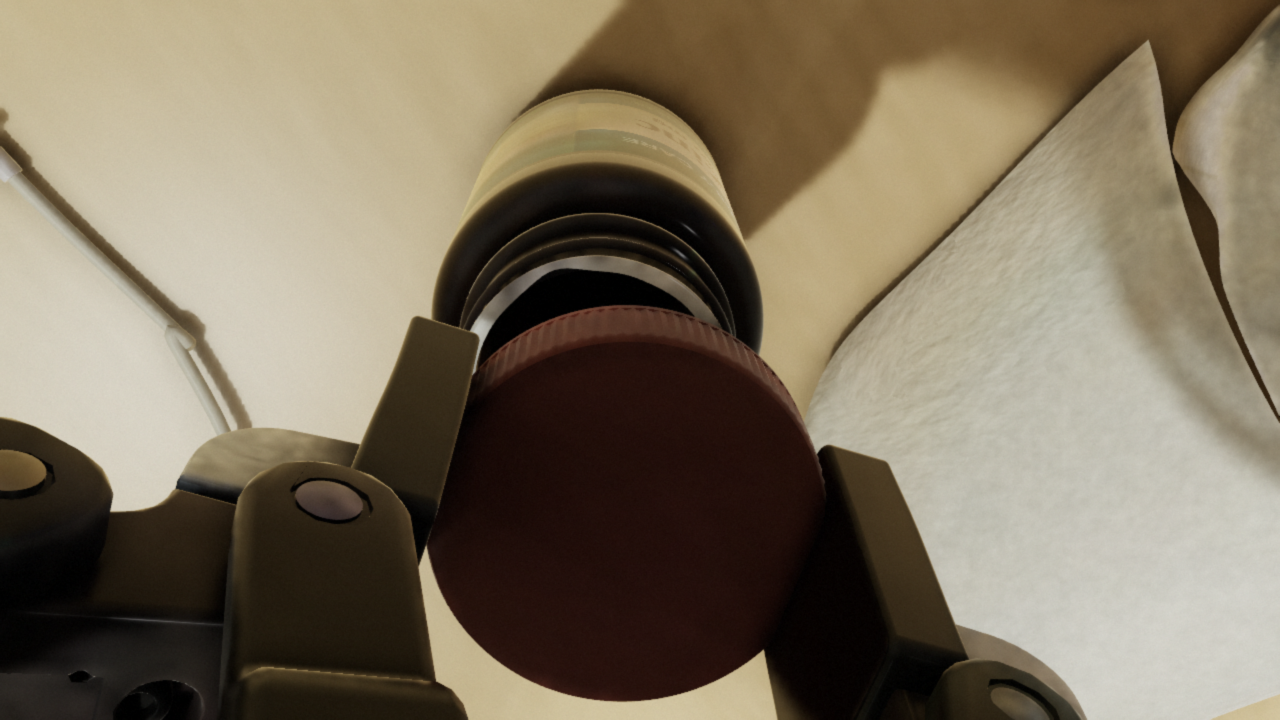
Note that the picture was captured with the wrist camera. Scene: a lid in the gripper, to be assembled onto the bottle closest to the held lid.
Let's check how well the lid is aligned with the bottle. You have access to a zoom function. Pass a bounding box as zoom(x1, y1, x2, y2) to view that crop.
zoom(300, 60, 960, 720)
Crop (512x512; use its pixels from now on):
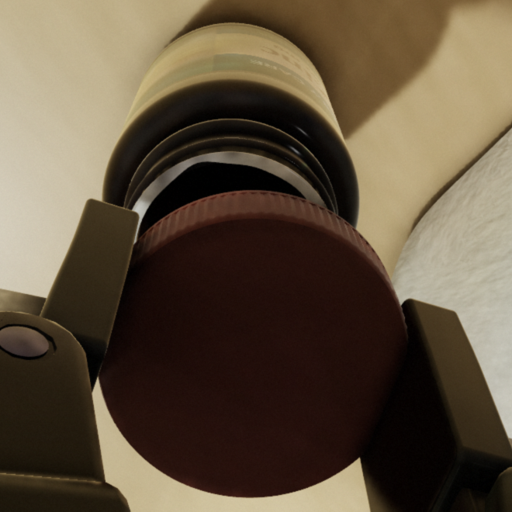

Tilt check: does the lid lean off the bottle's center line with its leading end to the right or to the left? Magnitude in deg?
1 degree left

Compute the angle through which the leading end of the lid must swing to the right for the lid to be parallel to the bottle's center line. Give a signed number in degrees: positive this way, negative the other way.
1

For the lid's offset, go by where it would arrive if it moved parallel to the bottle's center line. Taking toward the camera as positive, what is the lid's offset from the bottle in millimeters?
-1 mm

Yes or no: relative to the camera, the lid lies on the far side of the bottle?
Yes

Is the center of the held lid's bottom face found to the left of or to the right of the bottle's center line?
right

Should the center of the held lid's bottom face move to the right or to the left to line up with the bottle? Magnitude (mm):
3 mm left

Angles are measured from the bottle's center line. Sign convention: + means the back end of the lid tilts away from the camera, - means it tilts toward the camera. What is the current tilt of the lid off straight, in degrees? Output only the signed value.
-3

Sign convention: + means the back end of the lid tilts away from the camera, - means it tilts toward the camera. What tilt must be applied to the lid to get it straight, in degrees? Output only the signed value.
+3

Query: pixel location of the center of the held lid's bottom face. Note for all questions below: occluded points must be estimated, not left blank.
(251, 330)

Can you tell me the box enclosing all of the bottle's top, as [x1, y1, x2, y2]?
[123, 152, 338, 352]

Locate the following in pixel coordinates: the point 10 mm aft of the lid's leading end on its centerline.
(253, 362)

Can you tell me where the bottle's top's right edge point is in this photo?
(339, 255)

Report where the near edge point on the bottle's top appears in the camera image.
(229, 151)

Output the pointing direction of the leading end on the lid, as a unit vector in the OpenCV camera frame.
[-0.05, -0.32, 0.95]

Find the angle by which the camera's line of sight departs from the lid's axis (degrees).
25

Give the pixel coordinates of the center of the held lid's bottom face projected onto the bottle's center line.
(229, 322)

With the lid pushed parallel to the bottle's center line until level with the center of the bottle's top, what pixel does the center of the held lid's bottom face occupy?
(249, 264)
